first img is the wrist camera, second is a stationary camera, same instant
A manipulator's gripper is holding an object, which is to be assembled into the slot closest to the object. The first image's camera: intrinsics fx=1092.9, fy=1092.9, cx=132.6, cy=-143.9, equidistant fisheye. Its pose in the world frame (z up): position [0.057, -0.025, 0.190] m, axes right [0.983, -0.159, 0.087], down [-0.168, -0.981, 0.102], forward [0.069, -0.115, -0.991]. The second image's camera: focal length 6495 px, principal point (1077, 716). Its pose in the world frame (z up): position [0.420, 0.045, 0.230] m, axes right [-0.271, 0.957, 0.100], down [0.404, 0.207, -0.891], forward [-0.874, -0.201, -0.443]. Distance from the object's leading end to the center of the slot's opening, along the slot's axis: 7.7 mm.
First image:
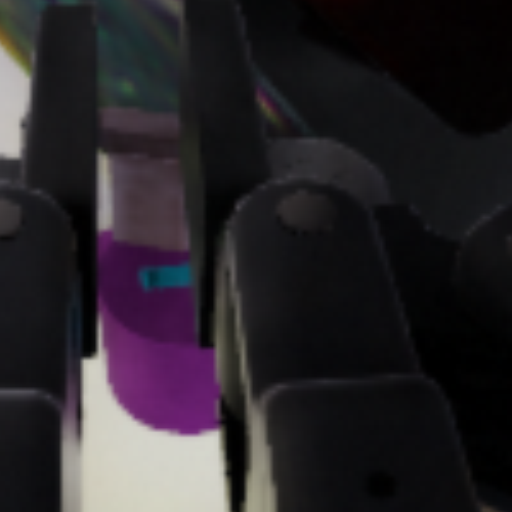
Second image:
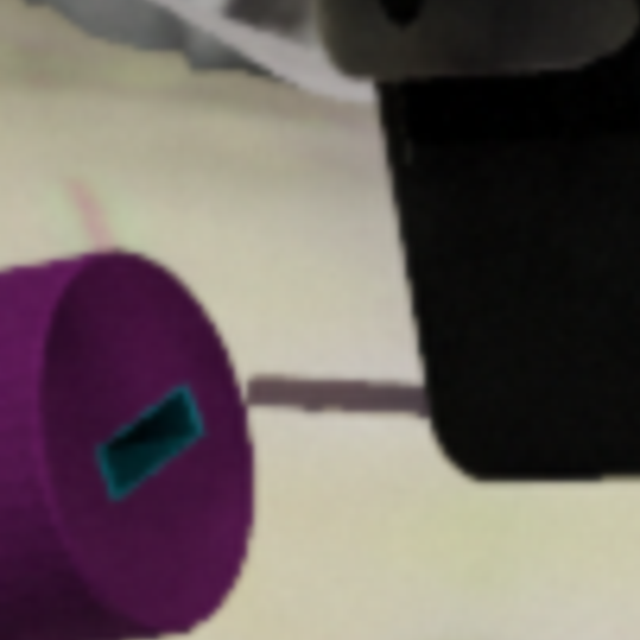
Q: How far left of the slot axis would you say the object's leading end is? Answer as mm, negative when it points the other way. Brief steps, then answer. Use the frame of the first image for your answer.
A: Leading end at (149, 243), slot at (187, 274)
Gap along the axis ≈ 7.7 mm
Pushed straight in, it lands at (151, 279)
Its miss has a component of 35.6 px left
Scale that way ≈ 7.3 px/mm
Offset = 35.6 / 7.3 = 4.9 mm
Answer: 4.9
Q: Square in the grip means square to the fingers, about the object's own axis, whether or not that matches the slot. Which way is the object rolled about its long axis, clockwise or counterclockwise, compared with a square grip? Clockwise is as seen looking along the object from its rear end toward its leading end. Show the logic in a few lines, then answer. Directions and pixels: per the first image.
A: Across its leading end, its midline runs from (114, 237) to (186, 249)
Square in the fingers, that would run from (112, 245) to (187, 242)
So it's rolled about 19° clockwise
Answer: clockwise
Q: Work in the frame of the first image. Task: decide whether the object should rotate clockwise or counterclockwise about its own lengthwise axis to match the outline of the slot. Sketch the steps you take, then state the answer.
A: Across its leading end, its midline runs from (114, 237) to (186, 249)
Matched to the slot, that would run from (112, 247) to (187, 240)
So it's rolled about 24° clockwise
Answer: counterclockwise
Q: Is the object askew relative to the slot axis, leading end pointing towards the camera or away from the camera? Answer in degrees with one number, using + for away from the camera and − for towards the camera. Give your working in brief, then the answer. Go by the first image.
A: If it were straight, the object would be seen about 41° from end-on
It's seen about 52° from end-on
Its rear end leans 52 - 41 = 11° away from the camera, so its leading end points towards the camera
Answer: -11
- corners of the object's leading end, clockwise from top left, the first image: (116, 233), (188, 245), (184, 254), (111, 242)
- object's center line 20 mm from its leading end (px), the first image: (146, 116)
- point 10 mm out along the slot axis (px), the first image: (186, 227)
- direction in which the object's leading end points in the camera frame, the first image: [0.03, 0.95, 0.30]
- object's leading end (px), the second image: (285, 394)
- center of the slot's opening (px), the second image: (150, 441)
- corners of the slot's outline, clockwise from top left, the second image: (101, 449), (182, 388), (197, 434), (117, 495)
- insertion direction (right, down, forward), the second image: [-0.90, 0.13, 0.42]
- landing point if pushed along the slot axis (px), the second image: (184, 412)
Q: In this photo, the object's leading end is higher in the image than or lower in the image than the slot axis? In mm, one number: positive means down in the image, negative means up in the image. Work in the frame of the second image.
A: -1.5
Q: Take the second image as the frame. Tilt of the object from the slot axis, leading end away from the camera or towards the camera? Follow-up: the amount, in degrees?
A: towards, 1°
